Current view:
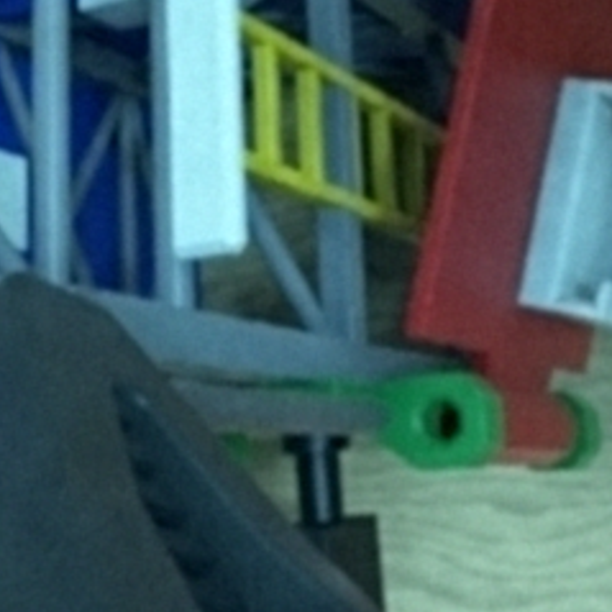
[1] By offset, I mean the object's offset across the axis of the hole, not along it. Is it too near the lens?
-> No
